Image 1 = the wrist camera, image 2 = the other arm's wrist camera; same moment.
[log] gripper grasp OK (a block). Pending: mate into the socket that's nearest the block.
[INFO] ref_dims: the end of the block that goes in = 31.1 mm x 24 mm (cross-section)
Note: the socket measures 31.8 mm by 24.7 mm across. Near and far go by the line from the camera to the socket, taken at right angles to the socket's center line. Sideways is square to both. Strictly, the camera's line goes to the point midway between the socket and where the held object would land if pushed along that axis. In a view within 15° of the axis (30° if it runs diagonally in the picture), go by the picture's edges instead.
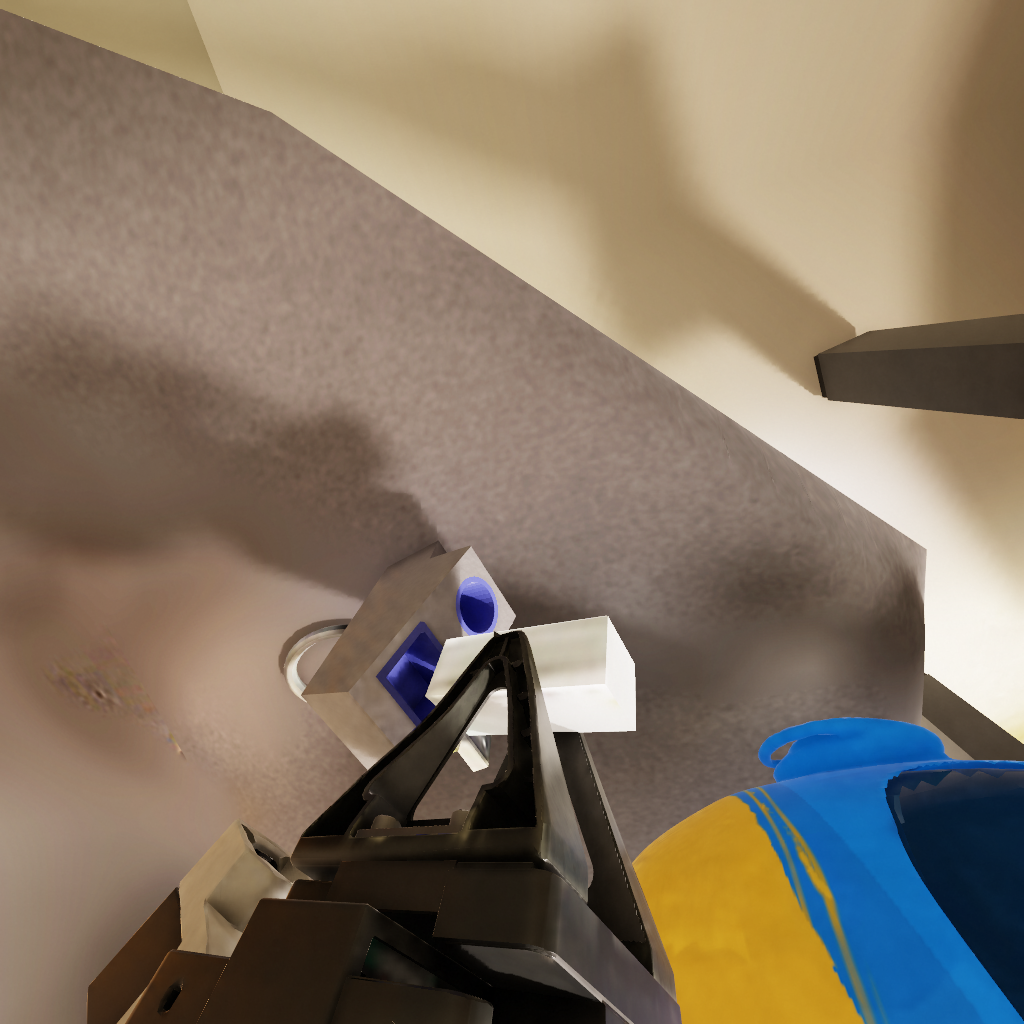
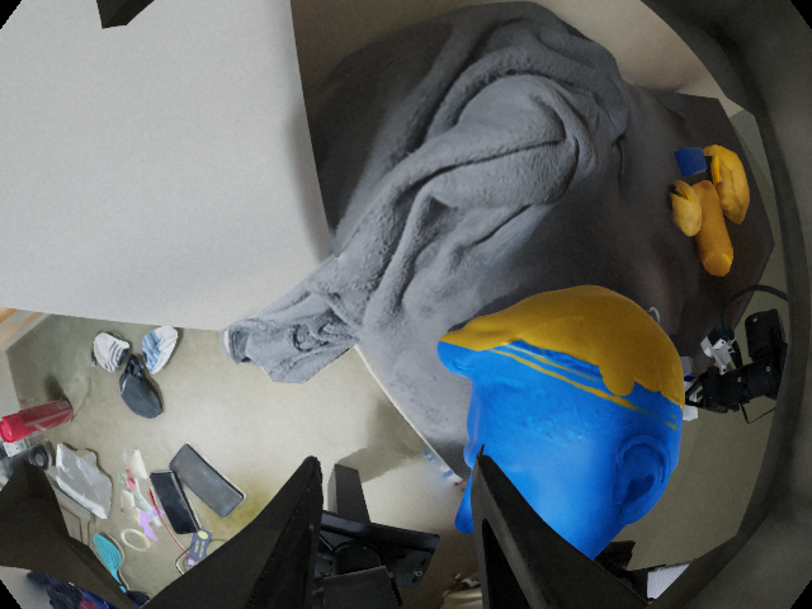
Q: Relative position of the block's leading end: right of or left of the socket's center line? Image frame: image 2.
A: left
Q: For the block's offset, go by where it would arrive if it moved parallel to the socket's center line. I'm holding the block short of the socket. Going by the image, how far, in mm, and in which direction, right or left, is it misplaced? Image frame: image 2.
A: 3 mm, left
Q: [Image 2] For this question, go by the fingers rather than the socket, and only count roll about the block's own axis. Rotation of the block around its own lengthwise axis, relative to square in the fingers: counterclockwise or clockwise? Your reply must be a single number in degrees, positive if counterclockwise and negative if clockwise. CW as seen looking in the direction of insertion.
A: +6
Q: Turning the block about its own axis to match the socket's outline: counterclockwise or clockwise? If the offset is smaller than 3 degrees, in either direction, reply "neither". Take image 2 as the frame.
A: clockwise
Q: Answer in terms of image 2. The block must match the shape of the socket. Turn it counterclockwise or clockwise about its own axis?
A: clockwise
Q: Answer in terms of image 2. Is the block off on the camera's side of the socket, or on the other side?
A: the camera's side
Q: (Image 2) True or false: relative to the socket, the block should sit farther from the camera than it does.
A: True
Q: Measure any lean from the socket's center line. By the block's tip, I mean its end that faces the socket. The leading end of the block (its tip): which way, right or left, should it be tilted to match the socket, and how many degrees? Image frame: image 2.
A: Left, 8°
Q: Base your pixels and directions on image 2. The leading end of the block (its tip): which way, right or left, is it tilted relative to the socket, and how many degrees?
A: Right, 8°
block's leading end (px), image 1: (458, 685)
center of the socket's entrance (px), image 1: (427, 681)
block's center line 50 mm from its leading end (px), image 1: (577, 679)
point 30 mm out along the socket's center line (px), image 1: (483, 676)
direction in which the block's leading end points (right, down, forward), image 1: [-0.87, 0.23, 0.44]
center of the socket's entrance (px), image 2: (686, 379)
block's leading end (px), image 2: (685, 384)
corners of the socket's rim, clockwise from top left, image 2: (677, 380), (687, 375), (694, 377), (685, 382)
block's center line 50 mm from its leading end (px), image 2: (687, 409)
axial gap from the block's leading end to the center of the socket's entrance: 12 mm
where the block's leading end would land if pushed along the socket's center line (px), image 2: (684, 378)
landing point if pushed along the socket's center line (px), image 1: (436, 687)
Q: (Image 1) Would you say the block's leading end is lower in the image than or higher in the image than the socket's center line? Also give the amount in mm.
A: lower, 3 mm
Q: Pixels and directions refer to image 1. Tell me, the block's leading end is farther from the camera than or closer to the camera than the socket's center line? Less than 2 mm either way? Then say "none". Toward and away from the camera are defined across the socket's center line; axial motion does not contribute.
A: farther
